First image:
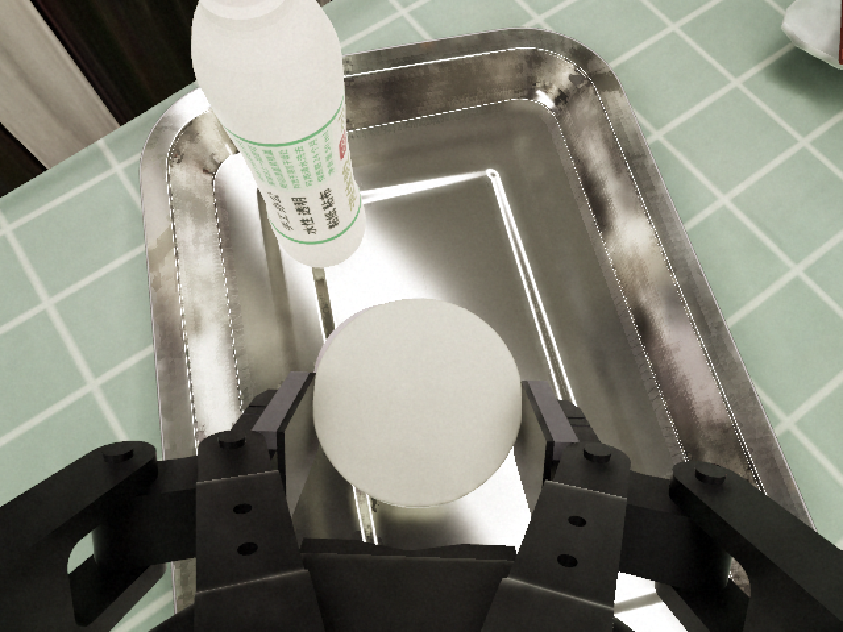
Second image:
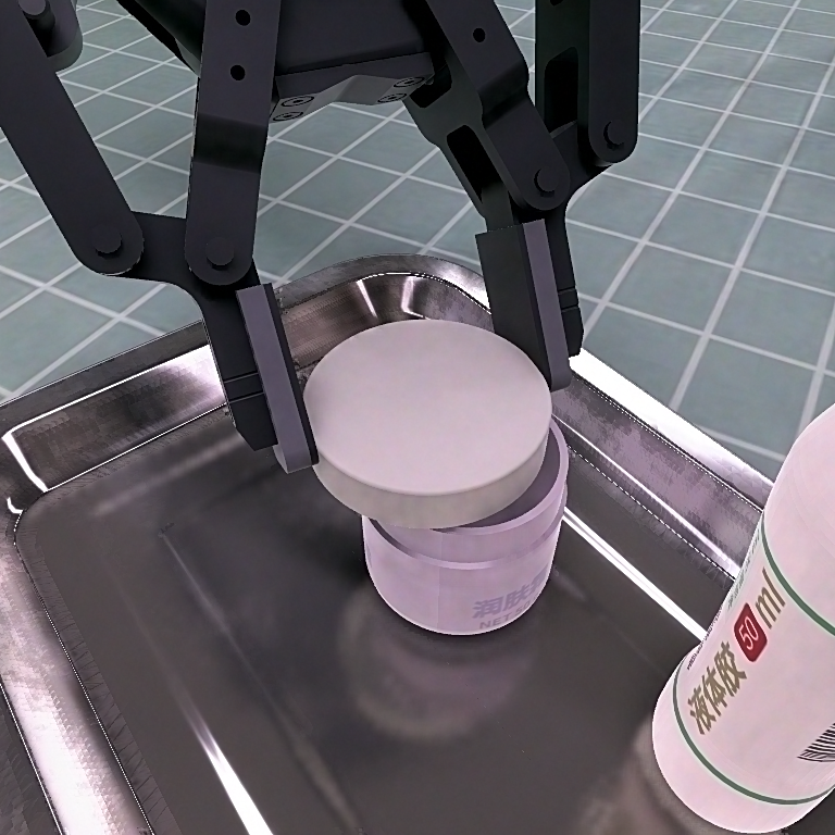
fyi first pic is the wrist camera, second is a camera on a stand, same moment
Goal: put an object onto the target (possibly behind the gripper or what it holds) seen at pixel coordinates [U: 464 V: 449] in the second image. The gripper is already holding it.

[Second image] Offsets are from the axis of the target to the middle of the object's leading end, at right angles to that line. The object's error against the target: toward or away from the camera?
Away

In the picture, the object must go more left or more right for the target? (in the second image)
More right

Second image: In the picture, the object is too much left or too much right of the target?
Too much left

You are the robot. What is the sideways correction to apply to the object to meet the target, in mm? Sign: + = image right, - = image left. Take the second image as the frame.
+9 mm
